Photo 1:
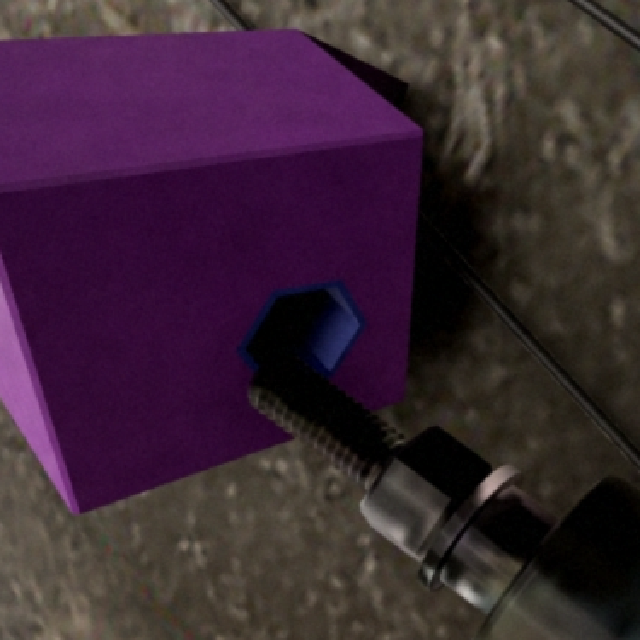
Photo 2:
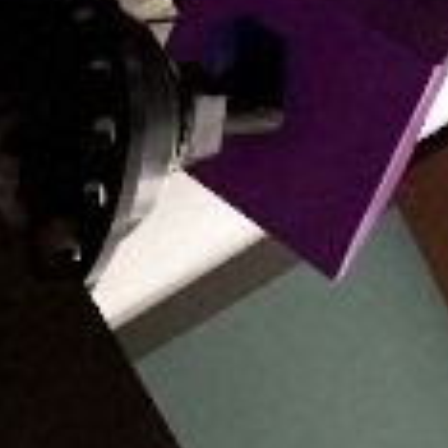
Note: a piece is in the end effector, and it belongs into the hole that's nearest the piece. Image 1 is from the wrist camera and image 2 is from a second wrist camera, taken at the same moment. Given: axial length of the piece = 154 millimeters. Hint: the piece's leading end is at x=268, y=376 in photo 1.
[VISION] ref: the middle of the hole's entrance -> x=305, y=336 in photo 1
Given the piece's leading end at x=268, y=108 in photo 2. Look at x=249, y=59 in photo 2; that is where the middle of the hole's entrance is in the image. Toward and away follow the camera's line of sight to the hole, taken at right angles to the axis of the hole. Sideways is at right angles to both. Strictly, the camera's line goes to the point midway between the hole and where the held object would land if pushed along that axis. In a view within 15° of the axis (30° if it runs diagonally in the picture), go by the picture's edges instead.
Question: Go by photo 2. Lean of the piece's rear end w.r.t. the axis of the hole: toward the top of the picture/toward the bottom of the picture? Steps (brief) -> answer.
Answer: Leading end at x=268, y=108
50 mm back along its center line: x=26, y=127
If it were straight, that would be at x=83, y=280
The difference has a component of 156.2 px toward the top of the picture
At about 8.97 px/mm, that's 156.2 / 8.97 = 17.4 mm
Its rear end leans asin(17.4 / 50) = 20° that way, so its leading end points toward the bottom of the picture
Answer: Up

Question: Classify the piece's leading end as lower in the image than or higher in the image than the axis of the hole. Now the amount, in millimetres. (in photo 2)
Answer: Lower, 7.9 mm

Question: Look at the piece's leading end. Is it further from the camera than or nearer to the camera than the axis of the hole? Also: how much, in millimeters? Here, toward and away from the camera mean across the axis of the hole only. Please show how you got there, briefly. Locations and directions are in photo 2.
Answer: Photo 2: leading end at x=268, y=108, hole at x=249, y=59
Photo 1: leading end at x=268, y=376, hole at x=305, y=336
Let g be the gap along the axis, d the offset away from photo 2's camera, and s the offset downward in photo 2
s ≈ 7.9 mm
In photo 2 it looks 1.7 mm out along the axis: 0.52 g + 0.85 d - 0.04 s = 1.7
In photo 1 it looks 0.9 mm out along the axis: 0.71 g - 0.42 d - 0.57 s = 0.9
Solving: g = 6.6 mm, d = -1.7 mm
Answer: Nearer, 1.7 mm
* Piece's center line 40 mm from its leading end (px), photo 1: x=548, y=584
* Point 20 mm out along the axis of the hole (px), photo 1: x=394, y=433
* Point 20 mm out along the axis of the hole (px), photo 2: x=191, y=104
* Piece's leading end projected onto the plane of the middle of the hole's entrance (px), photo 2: x=284, y=93
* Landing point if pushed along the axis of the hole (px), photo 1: x=241, y=344
